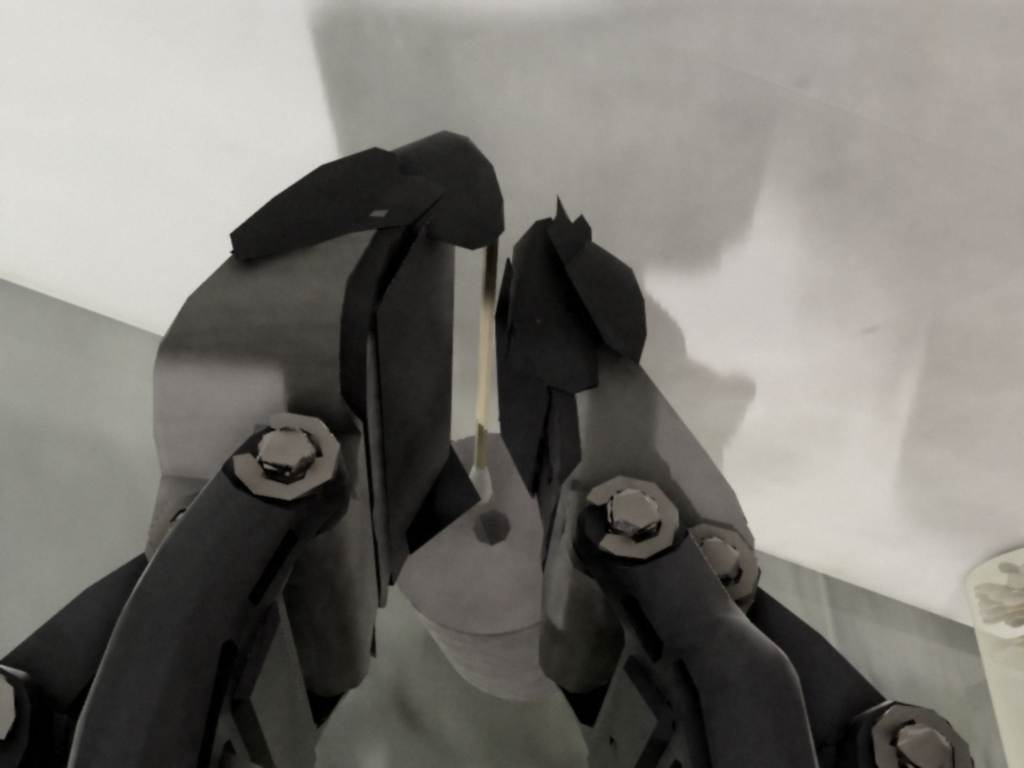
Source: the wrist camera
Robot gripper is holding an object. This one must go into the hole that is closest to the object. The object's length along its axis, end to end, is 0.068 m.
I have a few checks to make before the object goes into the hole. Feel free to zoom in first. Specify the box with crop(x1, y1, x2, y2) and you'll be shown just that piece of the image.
crop(410, 390, 580, 560)
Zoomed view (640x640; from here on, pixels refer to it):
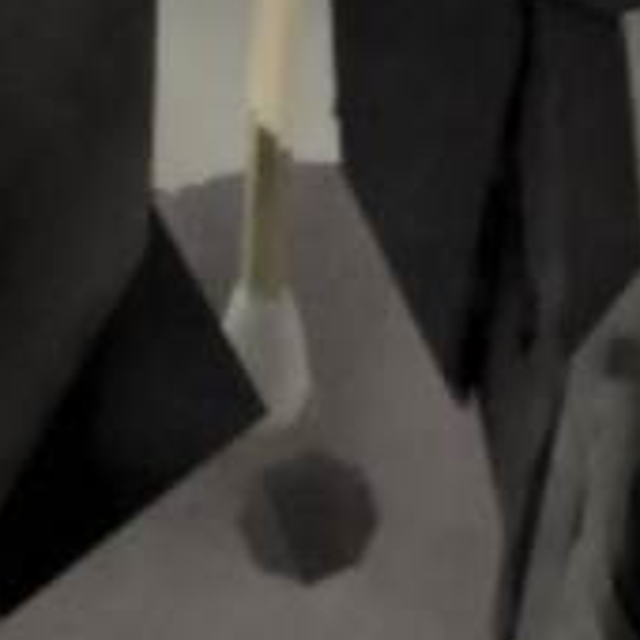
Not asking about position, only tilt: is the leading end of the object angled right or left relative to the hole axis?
Left
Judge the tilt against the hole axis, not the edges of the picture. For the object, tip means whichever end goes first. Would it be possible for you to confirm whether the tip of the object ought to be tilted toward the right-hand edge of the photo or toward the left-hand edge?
It ought to be tilted toward the right-hand edge.
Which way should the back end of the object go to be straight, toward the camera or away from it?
Toward the camera, by 9°.
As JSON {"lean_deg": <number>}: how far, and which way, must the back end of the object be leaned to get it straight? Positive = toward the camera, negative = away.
{"lean_deg": 9}
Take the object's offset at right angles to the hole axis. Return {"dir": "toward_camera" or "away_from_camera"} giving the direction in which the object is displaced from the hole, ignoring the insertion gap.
{"dir": "away_from_camera"}
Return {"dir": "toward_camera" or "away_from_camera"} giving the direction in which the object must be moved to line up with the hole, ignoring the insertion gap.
{"dir": "toward_camera"}
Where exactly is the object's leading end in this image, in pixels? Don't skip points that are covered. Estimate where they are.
(255, 448)
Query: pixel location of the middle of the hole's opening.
(309, 517)
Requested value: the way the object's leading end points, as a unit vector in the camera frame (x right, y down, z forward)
[-0.06, 0.68, 0.73]
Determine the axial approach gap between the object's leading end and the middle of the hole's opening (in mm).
1.3
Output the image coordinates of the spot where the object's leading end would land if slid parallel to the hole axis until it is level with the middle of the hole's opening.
(259, 458)
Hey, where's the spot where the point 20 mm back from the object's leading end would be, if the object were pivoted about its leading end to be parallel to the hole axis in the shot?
(186, 269)
